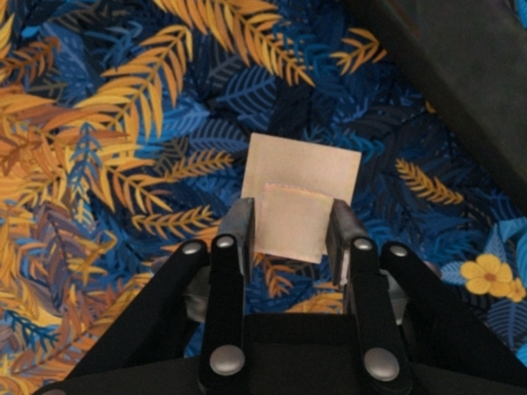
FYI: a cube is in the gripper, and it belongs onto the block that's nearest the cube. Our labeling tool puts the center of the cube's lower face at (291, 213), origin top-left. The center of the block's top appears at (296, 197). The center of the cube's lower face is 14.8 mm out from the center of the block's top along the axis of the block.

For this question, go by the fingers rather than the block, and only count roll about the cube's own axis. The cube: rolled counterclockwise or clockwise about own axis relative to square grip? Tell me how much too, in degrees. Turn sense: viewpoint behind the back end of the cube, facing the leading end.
Clockwise, 10°
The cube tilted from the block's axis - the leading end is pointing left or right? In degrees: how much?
Right, 5°
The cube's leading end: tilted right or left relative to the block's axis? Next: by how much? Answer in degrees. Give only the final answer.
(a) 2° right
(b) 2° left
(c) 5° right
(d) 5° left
c
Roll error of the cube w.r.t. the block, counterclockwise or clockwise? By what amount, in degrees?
0°
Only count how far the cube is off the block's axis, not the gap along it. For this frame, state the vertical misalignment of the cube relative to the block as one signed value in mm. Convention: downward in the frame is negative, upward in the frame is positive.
-5.8 mm
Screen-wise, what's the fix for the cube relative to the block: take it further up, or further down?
Take it further up on the screen.
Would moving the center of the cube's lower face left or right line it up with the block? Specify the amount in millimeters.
Right, 4.2 mm
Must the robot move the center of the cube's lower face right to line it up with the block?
Yes
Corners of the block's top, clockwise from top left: (251, 132), (362, 152), (339, 257), (233, 240)
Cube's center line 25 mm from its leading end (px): (292, 222)
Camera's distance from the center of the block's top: 19.8 cm
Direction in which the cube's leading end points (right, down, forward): [0.06, -0.11, 0.99]
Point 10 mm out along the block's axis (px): (299, 200)
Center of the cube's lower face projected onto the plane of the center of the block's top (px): (288, 207)
